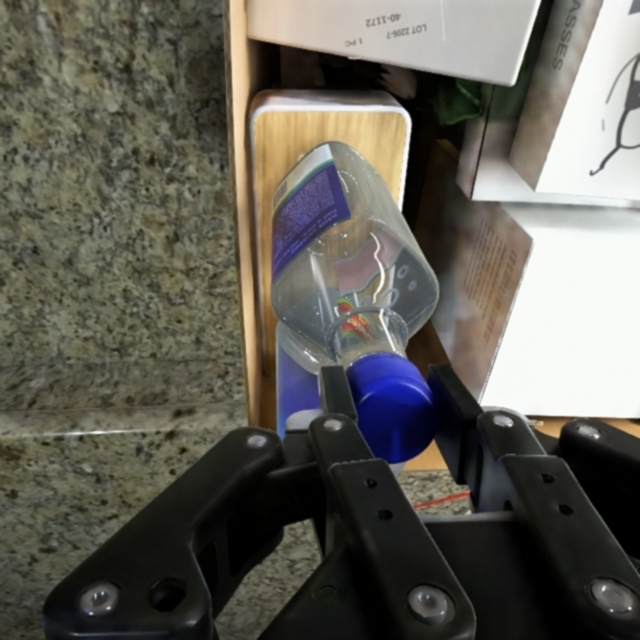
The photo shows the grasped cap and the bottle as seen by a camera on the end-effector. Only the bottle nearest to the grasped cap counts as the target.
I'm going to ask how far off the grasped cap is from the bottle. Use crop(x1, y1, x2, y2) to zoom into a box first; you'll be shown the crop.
crop(320, 310, 520, 510)
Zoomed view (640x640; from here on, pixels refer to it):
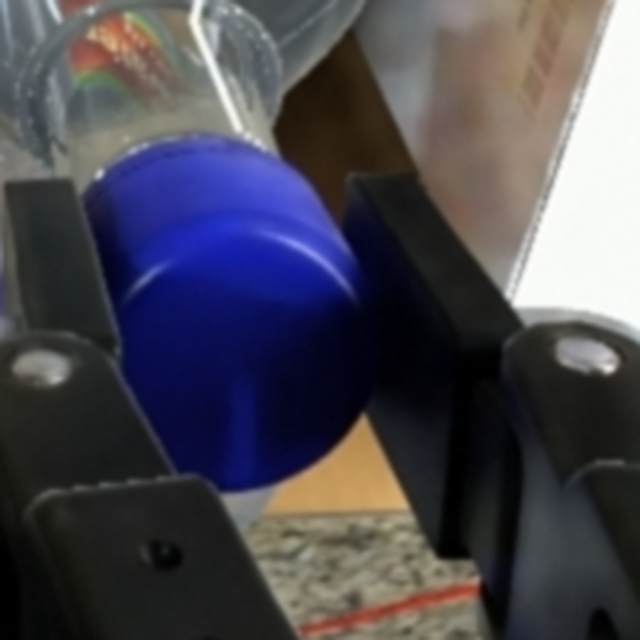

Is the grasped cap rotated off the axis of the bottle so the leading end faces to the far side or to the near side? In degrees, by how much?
17° to the far side

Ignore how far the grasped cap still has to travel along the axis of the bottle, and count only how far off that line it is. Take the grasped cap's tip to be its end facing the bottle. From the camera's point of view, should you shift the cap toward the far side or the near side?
The near side

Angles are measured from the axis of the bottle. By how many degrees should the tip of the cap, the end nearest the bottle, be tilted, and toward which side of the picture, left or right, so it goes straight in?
4° to the right
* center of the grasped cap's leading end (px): (193, 269)
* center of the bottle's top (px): (177, 213)
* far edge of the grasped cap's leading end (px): (227, 390)
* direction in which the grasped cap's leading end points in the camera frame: [-0.06, -0.29, 0.96]
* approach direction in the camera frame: [-0.08, -0.56, 0.82]
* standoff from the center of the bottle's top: 7.3 mm
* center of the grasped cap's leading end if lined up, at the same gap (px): (189, 258)
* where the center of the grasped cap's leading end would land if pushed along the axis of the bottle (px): (182, 224)
